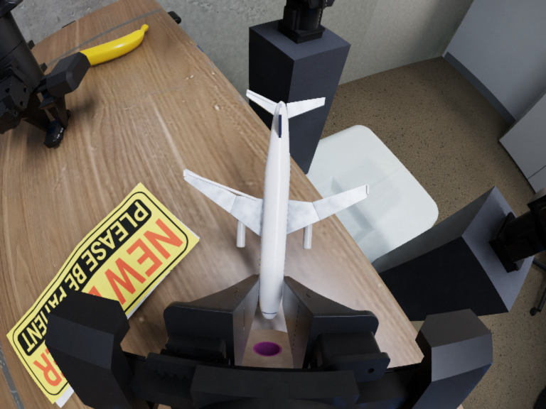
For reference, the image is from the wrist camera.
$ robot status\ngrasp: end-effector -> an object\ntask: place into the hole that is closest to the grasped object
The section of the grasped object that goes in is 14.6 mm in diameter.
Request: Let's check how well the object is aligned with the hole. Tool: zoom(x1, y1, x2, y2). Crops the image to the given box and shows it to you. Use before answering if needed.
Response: zoom(200, 250, 350, 400)
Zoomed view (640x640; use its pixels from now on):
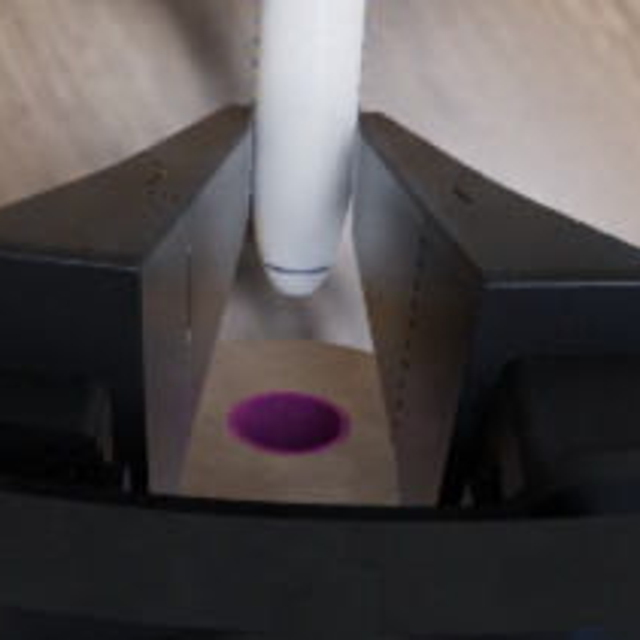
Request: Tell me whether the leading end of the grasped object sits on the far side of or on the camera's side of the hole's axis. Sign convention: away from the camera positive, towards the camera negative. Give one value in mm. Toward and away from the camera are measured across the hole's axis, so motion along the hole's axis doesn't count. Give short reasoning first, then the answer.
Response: Leading end at [294, 295], hole at [288, 422]
Gap along the axis ≈ 25.8 mm
Pushed straight in, it lands at [285, 431]
Its miss has a component of 9.1 px towards the camera
Scale that way ≈ 3.22 px/mm
Offset = 9.1 / 3.22 = 2.8 mm
=> -2.8
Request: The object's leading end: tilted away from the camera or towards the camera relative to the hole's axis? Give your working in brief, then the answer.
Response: If it were straight, the object would be seen about 63° from end-on
It's seen about 66° from end-on
Its back end leans 66 - 63 = 3° away from the camera, so its leading end points towards the camera
=> Towards
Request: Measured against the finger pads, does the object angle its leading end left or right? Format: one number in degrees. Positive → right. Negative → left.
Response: +1
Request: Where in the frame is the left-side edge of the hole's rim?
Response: [234, 418]
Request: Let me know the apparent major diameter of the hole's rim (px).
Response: 107
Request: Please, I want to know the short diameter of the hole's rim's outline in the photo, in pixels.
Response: 56
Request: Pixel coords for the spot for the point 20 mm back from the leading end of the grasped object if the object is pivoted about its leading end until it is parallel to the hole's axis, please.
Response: [301, 178]
